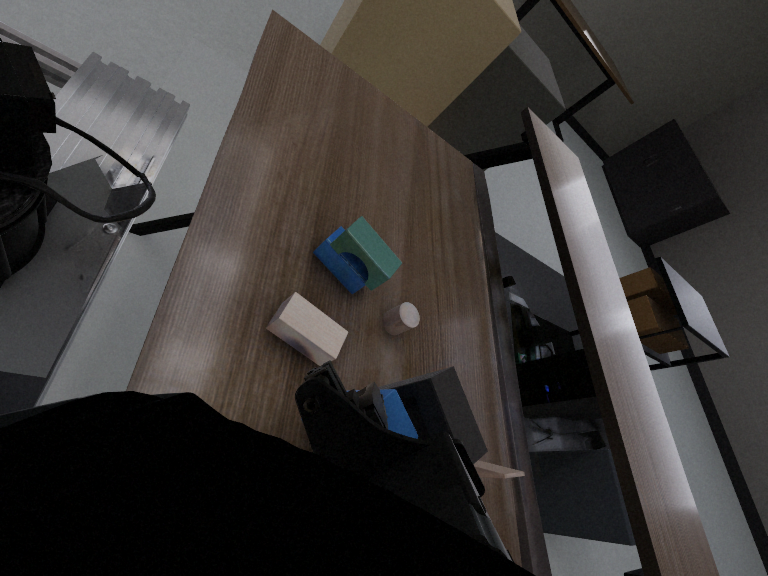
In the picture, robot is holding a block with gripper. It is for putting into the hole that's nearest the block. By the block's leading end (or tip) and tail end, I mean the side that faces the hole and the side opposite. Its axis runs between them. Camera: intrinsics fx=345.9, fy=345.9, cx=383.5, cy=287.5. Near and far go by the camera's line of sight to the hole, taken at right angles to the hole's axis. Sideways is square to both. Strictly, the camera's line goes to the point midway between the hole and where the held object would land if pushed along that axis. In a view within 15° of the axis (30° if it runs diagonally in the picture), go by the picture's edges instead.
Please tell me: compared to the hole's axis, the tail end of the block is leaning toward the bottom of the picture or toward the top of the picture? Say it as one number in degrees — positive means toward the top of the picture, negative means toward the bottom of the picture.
-11
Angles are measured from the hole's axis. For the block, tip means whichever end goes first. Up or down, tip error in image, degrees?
Up 11°
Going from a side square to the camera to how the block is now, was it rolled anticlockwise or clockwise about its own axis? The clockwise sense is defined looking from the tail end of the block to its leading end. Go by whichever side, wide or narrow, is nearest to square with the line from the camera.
Clockwise
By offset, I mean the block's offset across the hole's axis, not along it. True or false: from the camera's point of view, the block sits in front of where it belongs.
True
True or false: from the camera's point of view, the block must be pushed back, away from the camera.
True
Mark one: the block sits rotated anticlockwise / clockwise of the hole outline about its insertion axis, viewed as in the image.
clockwise
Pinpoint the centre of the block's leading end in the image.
(373, 411)
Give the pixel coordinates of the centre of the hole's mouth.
(389, 429)
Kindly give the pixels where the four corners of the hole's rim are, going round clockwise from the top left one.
(353, 409), (414, 396), (436, 454), (369, 456)
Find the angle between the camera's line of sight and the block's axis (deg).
62
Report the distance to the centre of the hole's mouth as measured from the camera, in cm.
23.3 cm
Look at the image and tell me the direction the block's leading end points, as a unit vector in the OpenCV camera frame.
[0.67, -0.36, 0.65]
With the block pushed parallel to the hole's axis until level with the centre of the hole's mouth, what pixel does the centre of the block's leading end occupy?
(387, 403)
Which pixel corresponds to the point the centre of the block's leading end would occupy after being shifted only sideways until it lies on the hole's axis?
(375, 437)
